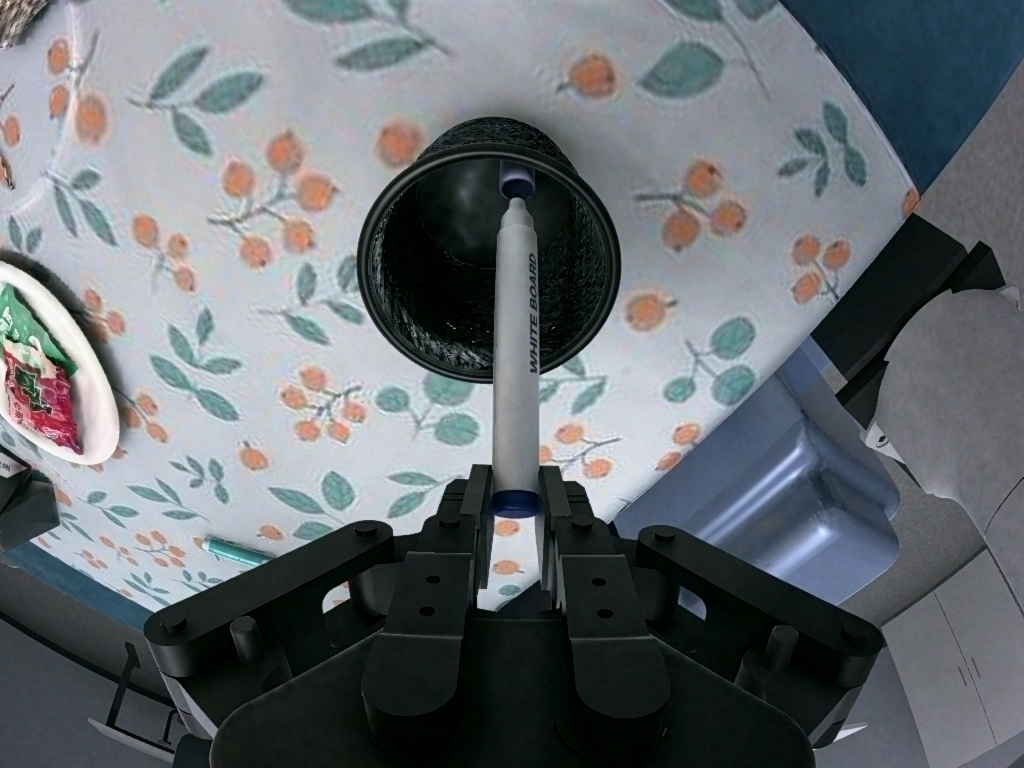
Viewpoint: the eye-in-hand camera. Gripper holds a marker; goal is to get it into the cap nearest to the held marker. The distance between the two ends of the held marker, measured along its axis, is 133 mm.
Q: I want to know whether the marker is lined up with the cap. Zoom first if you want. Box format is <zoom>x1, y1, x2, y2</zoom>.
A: <zoom>440, 130, 570, 260</zoom>
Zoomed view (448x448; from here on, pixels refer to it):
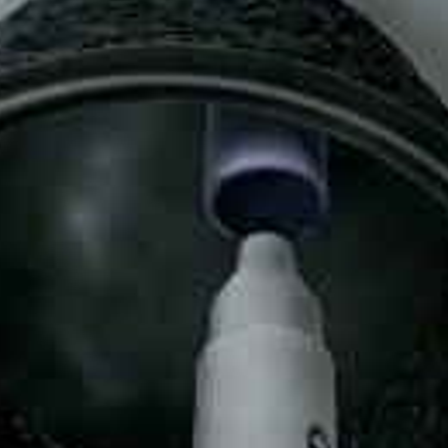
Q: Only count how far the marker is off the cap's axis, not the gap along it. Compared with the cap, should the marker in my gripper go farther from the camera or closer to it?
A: It should go farther from the camera.
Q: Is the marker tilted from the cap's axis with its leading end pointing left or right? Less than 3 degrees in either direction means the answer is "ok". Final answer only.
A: ok
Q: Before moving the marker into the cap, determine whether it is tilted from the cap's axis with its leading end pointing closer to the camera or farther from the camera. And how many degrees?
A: 7 degrees farther
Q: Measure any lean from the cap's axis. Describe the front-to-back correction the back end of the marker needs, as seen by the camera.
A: Leaning away from the camera
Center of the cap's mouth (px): [266, 206]
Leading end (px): [266, 220]
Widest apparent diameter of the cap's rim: 105 px
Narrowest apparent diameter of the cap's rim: 69 px
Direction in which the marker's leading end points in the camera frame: [0.01, -0.89, 0.46]
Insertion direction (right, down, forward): [-0.01, -0.94, 0.35]
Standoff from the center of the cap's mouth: 9.1 mm
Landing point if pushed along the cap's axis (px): [265, 167]
